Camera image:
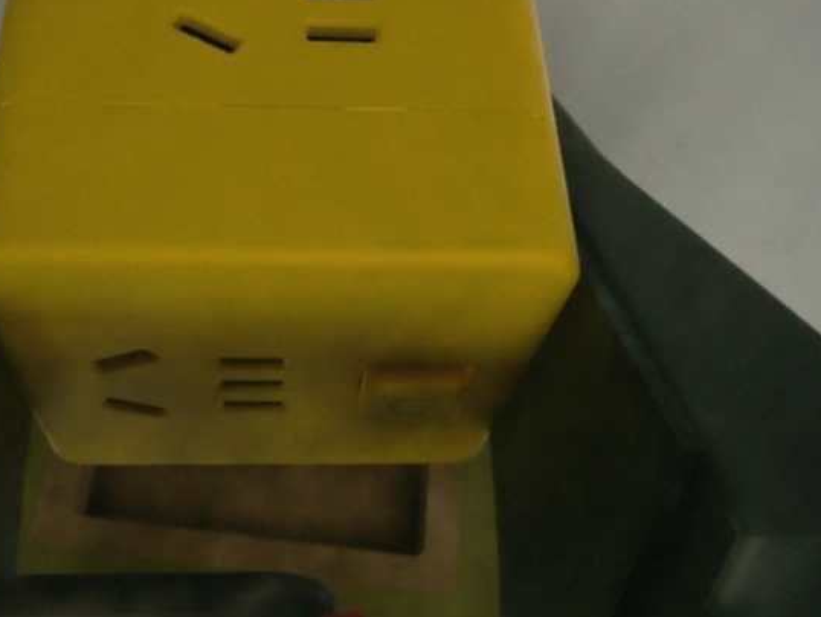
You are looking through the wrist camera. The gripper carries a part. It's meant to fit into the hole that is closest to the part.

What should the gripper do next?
Twist the part 7.5° clockwise, as seen from its back end. Then guide it straight in.
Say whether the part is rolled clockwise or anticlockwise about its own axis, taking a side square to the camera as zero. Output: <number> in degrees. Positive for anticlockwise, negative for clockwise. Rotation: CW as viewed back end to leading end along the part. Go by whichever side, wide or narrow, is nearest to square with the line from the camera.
+0.5
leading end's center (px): (272, 288)
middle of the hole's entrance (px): (271, 375)
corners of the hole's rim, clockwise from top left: (141, 221), (441, 259), (423, 556), (70, 514)
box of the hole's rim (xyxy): [70, 221, 441, 556]
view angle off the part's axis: 28.4°
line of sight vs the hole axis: 23.1°
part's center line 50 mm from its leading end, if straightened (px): (275, 82)
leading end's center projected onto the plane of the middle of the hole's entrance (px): (270, 377)
